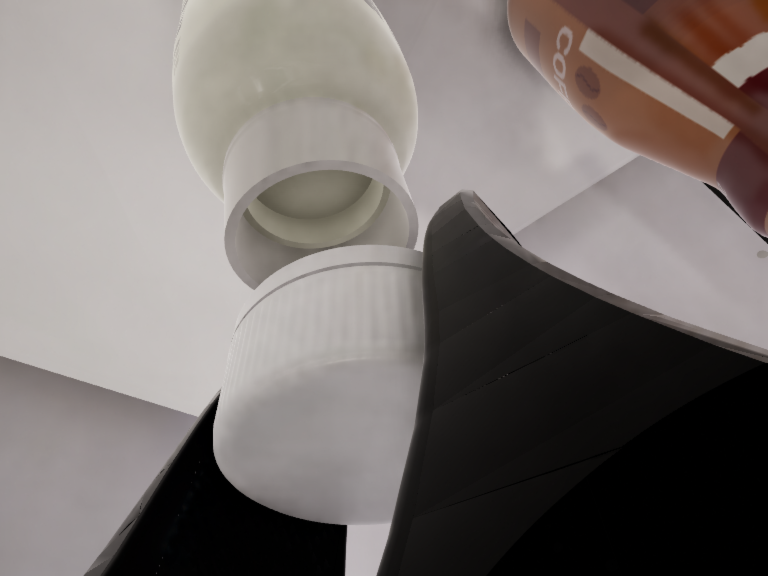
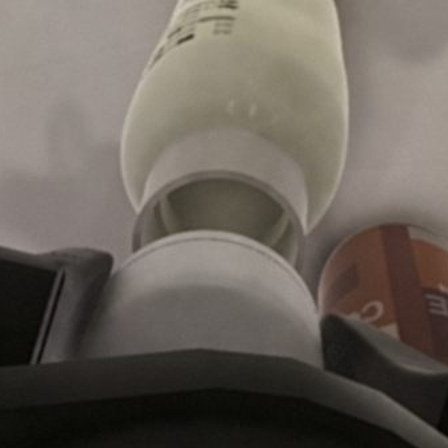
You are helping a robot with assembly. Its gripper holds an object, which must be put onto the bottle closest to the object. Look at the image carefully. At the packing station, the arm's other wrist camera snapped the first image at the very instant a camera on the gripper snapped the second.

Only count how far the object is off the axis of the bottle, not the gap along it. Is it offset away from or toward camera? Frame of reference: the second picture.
Away
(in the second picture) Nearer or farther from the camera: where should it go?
nearer
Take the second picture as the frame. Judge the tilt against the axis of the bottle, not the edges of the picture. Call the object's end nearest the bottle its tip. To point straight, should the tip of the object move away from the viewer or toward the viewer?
toward
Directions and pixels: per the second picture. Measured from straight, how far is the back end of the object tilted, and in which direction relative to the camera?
12°, toward the camera
